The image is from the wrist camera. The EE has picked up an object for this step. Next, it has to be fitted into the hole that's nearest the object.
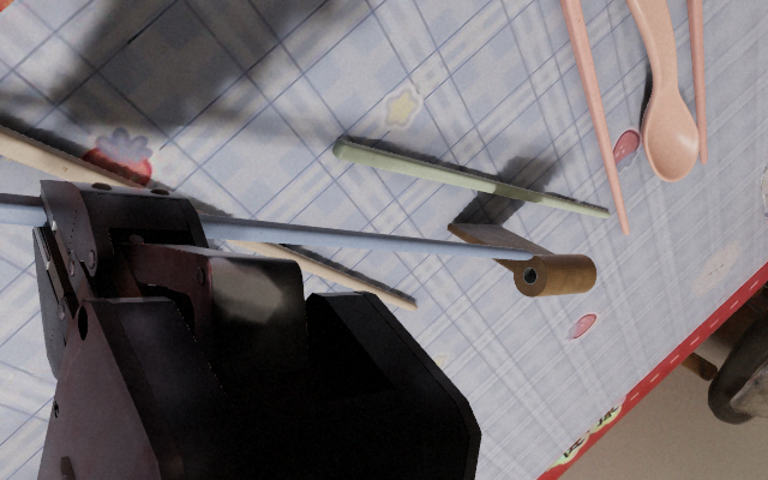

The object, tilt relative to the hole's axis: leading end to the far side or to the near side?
near side
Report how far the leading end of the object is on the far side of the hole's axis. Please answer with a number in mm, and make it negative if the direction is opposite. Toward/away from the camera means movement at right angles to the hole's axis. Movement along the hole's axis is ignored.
-2.7
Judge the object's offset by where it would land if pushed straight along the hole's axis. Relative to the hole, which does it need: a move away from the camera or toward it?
away
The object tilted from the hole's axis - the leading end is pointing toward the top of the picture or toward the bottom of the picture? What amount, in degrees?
4° down
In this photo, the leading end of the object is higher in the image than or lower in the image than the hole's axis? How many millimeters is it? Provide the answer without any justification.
9.4 mm higher
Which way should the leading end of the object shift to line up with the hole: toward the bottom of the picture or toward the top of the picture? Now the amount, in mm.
9.4 mm down
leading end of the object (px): (532, 255)
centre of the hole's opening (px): (530, 275)
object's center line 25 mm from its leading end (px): (494, 252)
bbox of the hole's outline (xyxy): [523, 268, 536, 283]
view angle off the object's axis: 41°
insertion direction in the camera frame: [0.77, 0.01, 0.64]
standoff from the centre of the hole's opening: 0.9 mm
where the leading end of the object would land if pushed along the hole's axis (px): (533, 255)
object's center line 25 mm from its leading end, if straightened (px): (497, 256)
